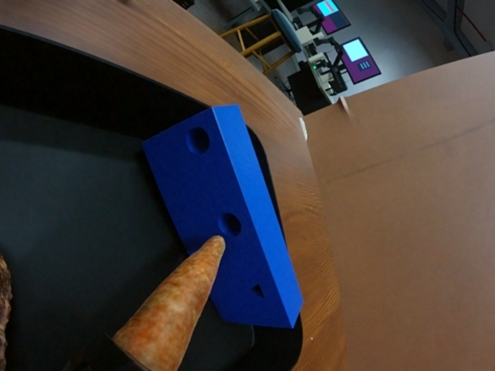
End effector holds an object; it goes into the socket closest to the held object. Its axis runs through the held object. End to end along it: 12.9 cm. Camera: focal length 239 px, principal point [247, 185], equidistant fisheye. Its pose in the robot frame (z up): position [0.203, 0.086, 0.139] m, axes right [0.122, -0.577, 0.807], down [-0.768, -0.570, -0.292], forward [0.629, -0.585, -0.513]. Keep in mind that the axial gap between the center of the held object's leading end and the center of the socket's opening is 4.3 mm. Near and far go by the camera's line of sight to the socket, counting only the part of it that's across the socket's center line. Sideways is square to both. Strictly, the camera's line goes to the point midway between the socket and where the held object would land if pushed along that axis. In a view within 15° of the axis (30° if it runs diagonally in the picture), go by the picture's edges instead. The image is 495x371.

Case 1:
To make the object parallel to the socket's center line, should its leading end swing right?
yes
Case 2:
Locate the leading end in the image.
[220, 238]
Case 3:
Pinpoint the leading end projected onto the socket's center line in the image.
[225, 229]
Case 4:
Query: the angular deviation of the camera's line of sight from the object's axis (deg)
45°
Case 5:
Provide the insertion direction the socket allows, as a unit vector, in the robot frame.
[0.84, -0.54, 0.00]
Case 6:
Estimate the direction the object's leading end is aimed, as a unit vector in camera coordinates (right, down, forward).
[0.29, -0.43, 0.86]
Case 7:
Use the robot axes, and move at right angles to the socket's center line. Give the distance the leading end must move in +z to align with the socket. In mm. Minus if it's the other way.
5.6
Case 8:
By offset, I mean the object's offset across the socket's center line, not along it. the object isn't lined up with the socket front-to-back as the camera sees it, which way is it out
back, away from the camera
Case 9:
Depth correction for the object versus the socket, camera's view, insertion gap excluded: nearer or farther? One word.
nearer
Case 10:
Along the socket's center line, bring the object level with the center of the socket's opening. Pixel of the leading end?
[224, 234]
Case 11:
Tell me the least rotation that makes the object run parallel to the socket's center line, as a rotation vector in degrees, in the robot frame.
[-3, -4, -8]
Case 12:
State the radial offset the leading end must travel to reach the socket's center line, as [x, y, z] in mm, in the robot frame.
[2.3, 3.6, 5.6]
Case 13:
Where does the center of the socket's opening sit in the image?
[229, 224]
